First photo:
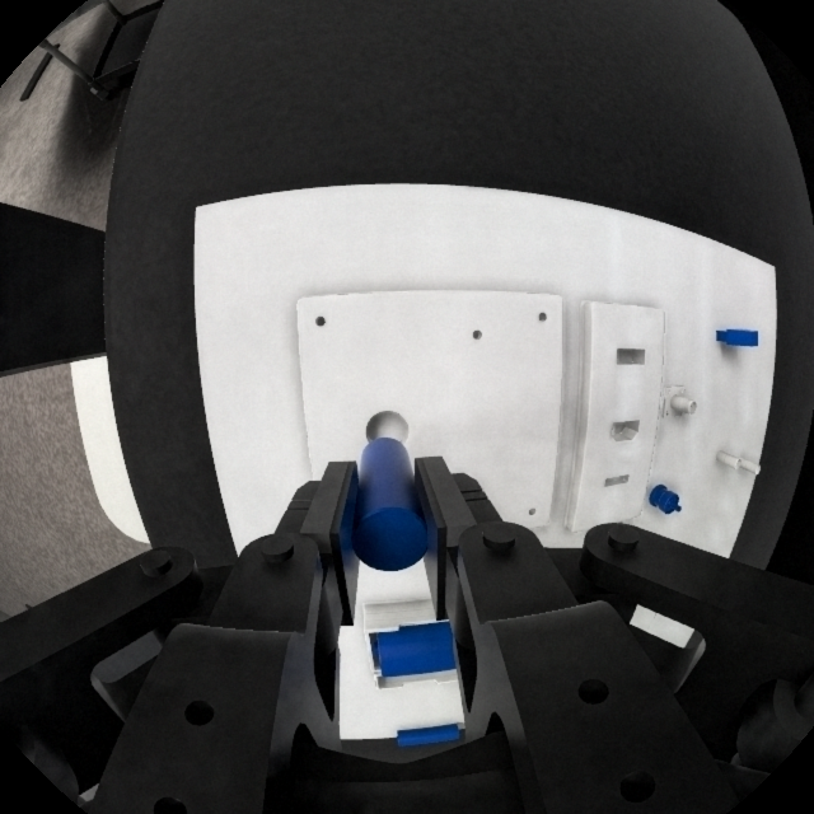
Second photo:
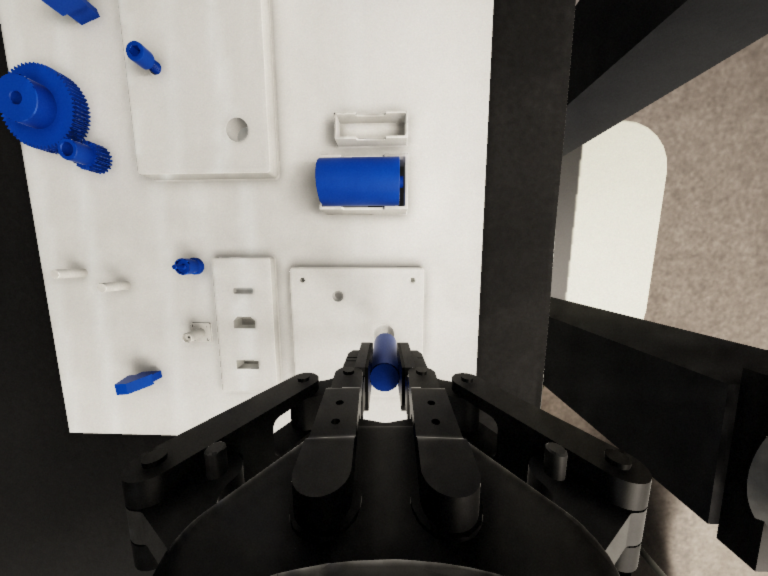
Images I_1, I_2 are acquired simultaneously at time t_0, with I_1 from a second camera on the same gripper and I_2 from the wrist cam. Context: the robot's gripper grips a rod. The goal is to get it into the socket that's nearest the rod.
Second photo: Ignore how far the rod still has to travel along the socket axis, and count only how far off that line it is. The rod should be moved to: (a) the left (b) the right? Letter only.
a

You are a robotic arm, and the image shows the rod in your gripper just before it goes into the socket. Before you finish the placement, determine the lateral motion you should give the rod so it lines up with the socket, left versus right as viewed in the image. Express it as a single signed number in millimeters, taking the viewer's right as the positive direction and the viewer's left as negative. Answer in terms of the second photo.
-2 mm

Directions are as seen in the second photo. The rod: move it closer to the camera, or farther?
Farther
